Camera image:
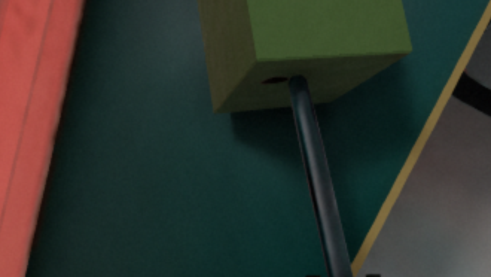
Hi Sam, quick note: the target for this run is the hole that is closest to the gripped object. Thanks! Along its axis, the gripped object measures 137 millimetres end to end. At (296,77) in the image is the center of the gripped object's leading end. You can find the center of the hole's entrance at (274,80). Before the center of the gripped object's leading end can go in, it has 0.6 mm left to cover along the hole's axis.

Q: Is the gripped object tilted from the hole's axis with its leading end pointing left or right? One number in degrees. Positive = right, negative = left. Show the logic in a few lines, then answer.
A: Leading end at (296,77)
50 mm back along its center line: (336,257)
If it were straight, that would be at (328,258)
The difference has a component of 7.4 px right
At about 3.84 px/mm, that's 7.4 / 3.84 = 1.9 mm
Its back end leans asin(1.9 / 50) = 2° that way, so its leading end points left
Answer: -2

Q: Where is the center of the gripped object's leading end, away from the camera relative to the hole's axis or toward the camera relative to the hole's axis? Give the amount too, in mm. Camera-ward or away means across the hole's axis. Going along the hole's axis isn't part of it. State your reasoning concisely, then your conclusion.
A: Leading end at (296,77), hole at (274,80)
Gap along the axis ≈ 0.6 mm
Pushed straight in, it lands at (296,75)
Its miss has a component of 2.0 px toward the camera
Scale that way ≈ 0.86 px/mm
Offset = 2.0 / 0.86 = 2.3 mm
Answer: Toward, 2.3 mm

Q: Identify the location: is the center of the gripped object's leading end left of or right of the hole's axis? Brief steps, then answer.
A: Leading end at (296,77), hole at (274,80)
Gap along the axis ≈ 0.6 mm
Pushed straight in, it lands at (296,75)
Its miss has a component of 22.1 px right
Scale that way ≈ 3.56 px/mm
Offset = 22.1 / 3.56 = 6.2 mm
Answer: Right
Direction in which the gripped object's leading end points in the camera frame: [-0.23, -0.95, 0.23]
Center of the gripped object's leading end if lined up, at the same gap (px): (275,82)
